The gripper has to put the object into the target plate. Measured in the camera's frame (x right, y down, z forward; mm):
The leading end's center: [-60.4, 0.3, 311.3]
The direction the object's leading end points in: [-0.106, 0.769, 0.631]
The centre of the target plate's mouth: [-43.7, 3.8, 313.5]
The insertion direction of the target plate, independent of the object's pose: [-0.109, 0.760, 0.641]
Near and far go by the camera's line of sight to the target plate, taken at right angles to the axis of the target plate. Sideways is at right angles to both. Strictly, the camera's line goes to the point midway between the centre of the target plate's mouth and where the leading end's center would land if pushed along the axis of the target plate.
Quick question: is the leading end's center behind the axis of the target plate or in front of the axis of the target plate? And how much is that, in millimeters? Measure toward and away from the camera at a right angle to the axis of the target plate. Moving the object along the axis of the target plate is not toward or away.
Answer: Behind, 2.7 mm
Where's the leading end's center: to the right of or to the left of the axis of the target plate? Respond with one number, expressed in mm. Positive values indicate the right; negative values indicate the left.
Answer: -16.9
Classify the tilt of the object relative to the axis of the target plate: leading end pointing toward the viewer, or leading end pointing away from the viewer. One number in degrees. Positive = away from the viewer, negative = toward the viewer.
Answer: -1
